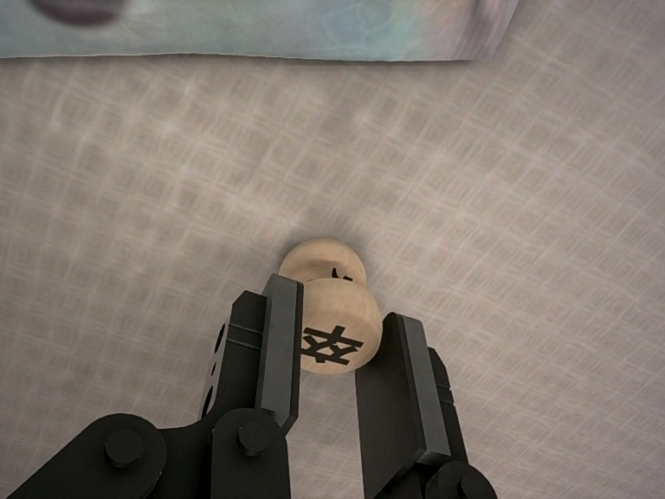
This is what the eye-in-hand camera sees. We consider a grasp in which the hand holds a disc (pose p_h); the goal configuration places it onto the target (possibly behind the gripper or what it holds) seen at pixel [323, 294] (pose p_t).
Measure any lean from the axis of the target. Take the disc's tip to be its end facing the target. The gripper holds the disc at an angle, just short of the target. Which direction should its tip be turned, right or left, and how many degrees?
Left, 6 degrees

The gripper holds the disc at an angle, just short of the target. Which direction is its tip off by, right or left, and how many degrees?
Right, 6 degrees

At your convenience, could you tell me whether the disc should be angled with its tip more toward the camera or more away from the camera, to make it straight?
Away

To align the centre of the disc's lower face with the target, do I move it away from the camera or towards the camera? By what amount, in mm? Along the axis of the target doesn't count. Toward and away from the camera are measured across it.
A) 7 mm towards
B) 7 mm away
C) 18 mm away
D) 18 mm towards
B

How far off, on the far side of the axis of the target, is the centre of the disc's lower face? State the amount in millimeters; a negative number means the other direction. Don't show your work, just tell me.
-7
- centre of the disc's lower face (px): (329, 309)
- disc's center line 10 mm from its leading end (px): (329, 342)
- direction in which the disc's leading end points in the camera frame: [0.00, -0.66, 0.75]
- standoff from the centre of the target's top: 16 mm
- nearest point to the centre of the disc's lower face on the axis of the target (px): (328, 332)
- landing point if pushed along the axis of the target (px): (324, 272)
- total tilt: 10°
